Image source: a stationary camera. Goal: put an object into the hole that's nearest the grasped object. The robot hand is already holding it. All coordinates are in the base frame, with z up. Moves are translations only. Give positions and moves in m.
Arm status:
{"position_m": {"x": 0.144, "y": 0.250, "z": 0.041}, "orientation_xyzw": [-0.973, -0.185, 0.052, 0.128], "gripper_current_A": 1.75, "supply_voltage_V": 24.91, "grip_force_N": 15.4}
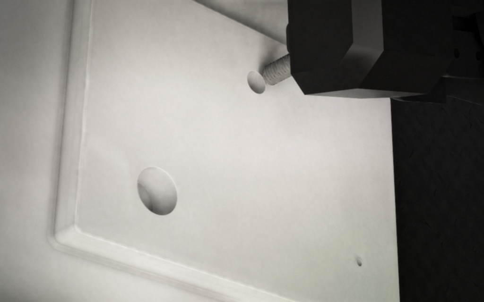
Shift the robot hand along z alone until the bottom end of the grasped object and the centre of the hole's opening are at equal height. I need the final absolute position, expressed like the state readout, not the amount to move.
{"x": 0.144, "y": 0.250, "z": 0.039}

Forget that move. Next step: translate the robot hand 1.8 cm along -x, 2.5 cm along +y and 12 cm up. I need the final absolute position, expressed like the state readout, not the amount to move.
{"x": 0.126, "y": 0.275, "z": 0.161}
